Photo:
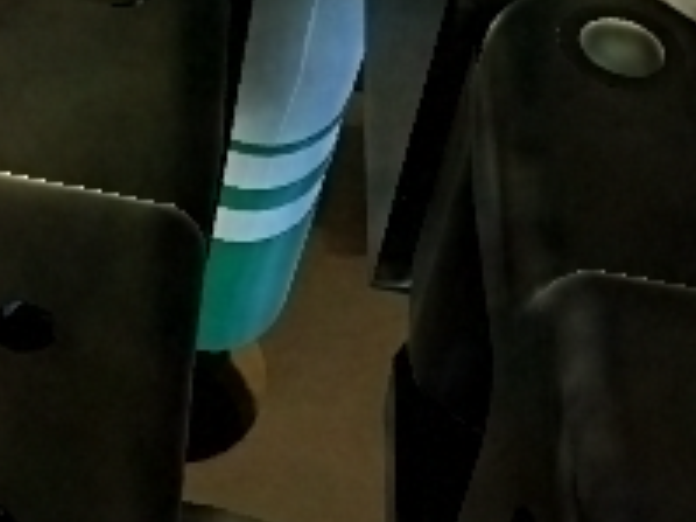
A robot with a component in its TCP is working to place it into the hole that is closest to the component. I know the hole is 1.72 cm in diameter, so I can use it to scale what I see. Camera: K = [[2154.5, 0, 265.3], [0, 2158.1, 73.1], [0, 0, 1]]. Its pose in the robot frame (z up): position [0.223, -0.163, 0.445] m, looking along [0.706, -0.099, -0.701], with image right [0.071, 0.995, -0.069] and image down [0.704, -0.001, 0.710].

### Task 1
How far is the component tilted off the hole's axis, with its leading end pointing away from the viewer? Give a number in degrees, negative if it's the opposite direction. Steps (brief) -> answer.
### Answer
If it were straight, the component would be seen about 23° from end-on
It's seen about 26° from end-on
Its back end leans 26 - 23 = 3° away from the viewer, so its leading end points toward the viewer
Answer: -3
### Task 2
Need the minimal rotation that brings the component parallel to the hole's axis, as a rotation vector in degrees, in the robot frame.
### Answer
[1, 4, -1]
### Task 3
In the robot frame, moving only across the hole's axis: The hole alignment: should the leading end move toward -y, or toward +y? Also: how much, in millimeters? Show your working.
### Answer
Move to the right ≈ -0.2 mm, along [0.27, 0.95, 0.13]
Move away from the viewer ≈ -4.5 mm, along [-0.24, 0.20, -0.95]
y: -0.2 × 0.95 + -4.5 × 0.2 = -1.1 mm
Answer: 1.1 mm -y
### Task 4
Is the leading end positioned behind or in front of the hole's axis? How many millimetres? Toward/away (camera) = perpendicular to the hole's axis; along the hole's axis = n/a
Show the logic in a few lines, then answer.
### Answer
Leading end at (208, 279), hole at (177, 376)
Gap along the axis ≈ 14.5 mm
Pushed straight in, it lands at (192, 335)
Its miss has a component of 43.5 px away from the viewer
Scale that way ≈ 9.76 px/mm
Offset = 43.5 / 9.76 = 4.5 mm
Answer: 4.5 mm behind
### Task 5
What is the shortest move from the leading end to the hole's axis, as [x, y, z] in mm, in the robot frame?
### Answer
[1.0, -1.1, 4.2]
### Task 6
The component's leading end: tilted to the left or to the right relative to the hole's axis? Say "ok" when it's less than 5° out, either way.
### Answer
ok
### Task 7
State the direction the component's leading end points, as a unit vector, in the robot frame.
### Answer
[0.95, -0.22, -0.22]
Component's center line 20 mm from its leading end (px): (234, 175)
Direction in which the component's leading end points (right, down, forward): [-0.13, 0.52, 0.85]
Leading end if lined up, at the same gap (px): (193, 322)
